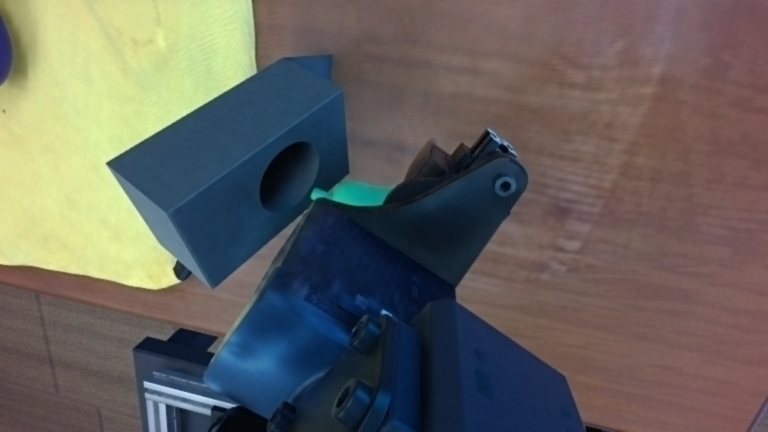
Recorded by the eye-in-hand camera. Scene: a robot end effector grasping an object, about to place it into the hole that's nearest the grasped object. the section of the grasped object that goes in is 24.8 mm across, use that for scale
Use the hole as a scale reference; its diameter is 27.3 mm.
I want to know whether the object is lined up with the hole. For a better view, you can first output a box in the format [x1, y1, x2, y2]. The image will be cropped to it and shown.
[210, 90, 370, 250]
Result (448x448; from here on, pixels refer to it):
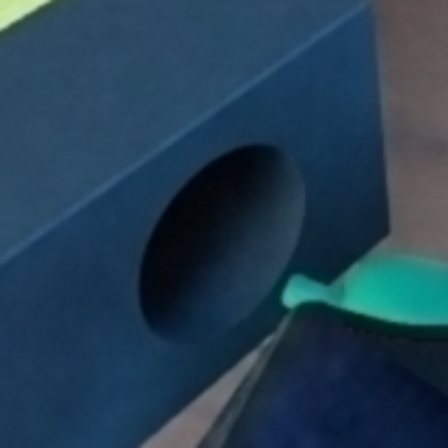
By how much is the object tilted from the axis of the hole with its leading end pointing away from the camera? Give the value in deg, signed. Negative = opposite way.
-35
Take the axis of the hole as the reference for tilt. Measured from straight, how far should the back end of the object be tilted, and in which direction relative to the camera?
35°, toward the camera
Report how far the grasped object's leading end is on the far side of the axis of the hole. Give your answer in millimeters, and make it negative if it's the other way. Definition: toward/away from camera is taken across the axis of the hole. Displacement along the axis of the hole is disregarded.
+11.3
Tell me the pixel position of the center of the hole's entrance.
(226, 247)
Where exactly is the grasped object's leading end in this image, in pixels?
(286, 287)
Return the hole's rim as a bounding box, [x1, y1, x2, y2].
[138, 144, 304, 345]
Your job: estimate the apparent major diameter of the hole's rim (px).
225 px
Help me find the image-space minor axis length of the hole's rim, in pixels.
133 px
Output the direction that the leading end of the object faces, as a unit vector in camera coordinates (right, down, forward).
[-0.90, -0.38, -0.22]
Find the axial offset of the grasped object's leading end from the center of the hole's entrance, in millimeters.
3.2 mm
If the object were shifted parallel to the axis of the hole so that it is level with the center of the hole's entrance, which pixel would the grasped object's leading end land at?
(268, 276)
